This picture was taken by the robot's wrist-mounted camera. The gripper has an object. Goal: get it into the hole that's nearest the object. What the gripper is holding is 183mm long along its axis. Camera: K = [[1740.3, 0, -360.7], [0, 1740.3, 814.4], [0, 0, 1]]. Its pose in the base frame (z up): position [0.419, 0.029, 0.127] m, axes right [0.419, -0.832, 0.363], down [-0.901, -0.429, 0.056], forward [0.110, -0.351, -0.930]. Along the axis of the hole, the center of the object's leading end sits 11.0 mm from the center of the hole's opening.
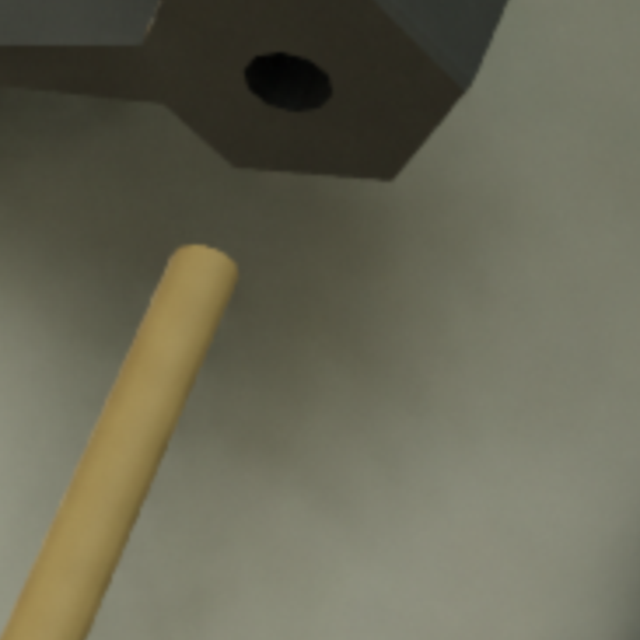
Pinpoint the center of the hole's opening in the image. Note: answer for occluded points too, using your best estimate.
[287, 82]
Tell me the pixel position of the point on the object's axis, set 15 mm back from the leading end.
[116, 468]
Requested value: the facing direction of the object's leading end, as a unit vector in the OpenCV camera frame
[0.42, -0.88, 0.20]
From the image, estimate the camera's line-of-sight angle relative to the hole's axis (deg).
56
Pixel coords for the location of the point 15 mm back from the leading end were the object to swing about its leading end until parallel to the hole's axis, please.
[111, 477]
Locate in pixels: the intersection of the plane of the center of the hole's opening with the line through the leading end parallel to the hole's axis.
[270, 117]
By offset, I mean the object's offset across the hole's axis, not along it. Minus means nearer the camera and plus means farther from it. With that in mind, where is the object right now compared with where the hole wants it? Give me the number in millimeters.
+4 mm
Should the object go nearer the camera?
Yes
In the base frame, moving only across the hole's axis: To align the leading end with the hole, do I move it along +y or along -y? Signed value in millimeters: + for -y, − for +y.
-2
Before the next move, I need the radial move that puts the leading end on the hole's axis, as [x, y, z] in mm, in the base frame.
[0.0, 1.9, 3.4]
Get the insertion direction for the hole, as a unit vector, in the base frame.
[1.00, 0.00, 0.00]
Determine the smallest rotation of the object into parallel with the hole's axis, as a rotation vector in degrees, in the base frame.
[0, -5, 2]
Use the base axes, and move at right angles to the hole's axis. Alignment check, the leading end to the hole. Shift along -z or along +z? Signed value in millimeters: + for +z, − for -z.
3
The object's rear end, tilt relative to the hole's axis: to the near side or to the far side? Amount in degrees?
5 deg to the near side
